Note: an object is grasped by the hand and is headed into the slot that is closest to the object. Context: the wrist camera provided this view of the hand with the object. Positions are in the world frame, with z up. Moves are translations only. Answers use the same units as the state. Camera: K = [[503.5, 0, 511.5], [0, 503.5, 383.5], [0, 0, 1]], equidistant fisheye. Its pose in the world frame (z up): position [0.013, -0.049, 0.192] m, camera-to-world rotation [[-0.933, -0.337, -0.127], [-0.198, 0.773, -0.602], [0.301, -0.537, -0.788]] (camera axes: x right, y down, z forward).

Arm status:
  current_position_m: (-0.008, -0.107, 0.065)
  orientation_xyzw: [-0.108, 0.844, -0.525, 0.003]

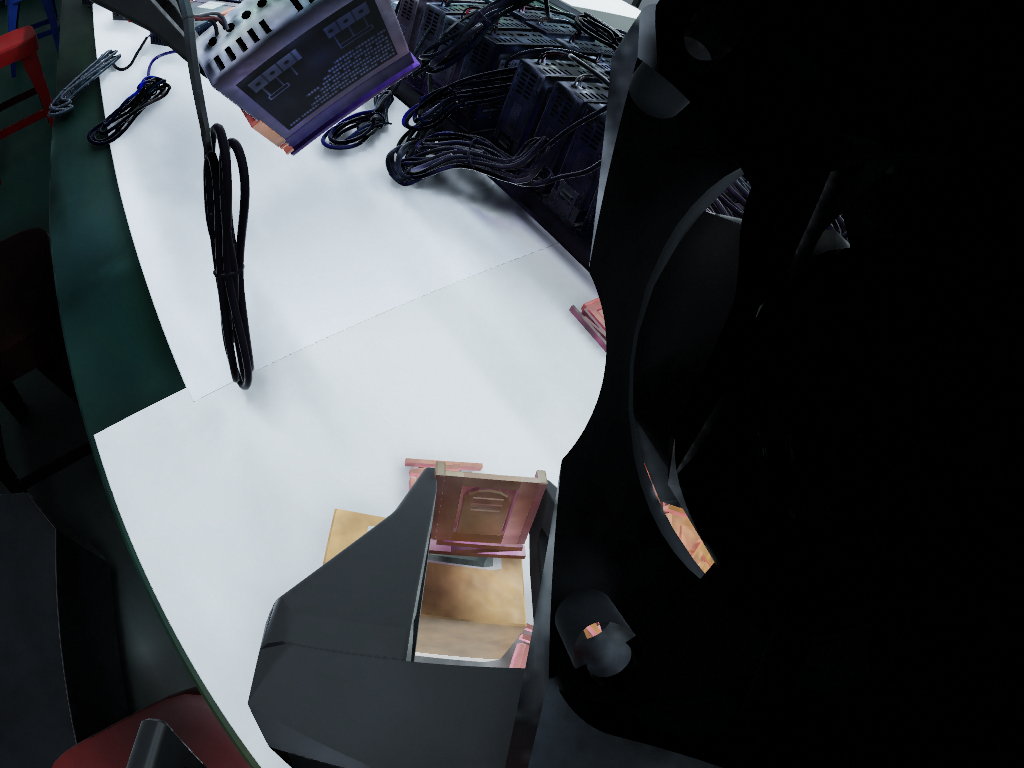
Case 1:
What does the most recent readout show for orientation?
[-0.108, 0.844, -0.525, 0.003]
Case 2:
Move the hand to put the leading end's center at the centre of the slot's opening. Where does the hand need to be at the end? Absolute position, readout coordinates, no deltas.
(0.003, -0.105, 0.063)
